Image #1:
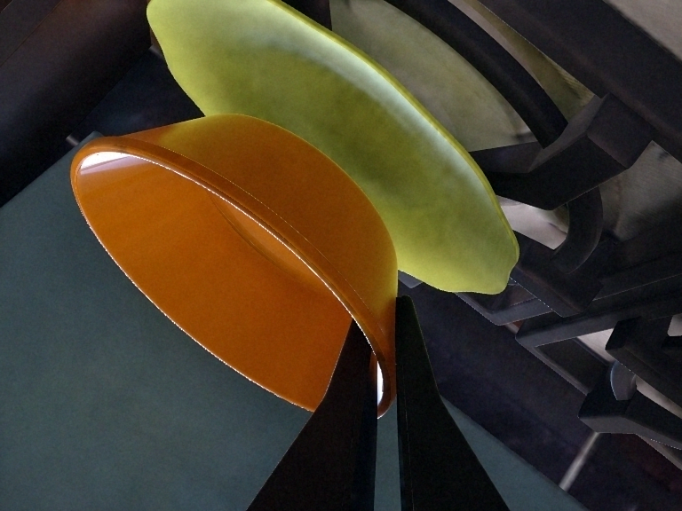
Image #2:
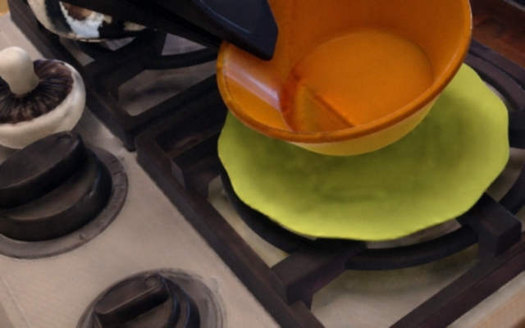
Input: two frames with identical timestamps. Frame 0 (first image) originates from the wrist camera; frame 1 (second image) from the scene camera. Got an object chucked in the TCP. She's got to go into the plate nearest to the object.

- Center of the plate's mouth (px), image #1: x=322, y=153
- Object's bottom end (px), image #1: x=296, y=207
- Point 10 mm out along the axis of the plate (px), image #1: x=296, y=186
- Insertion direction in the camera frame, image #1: [0.58, -0.76, 0.27]
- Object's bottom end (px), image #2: x=356, y=92
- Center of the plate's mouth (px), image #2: x=371, y=126
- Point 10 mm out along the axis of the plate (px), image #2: x=369, y=103
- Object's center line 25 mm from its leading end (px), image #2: x=339, y=37
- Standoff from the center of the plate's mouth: 14.6 mm
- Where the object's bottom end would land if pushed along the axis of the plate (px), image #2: x=359, y=125
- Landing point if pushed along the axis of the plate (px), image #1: x=335, y=158
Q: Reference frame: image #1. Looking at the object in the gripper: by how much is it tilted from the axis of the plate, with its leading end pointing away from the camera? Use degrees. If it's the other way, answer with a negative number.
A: 11
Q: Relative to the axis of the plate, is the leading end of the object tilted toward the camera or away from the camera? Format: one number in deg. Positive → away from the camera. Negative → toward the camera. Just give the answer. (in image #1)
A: 11
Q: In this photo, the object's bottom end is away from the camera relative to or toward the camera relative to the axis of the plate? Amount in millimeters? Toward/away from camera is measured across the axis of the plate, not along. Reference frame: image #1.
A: Toward, 2.9 mm
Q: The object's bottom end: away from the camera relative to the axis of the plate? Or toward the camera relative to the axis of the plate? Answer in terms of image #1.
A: Toward
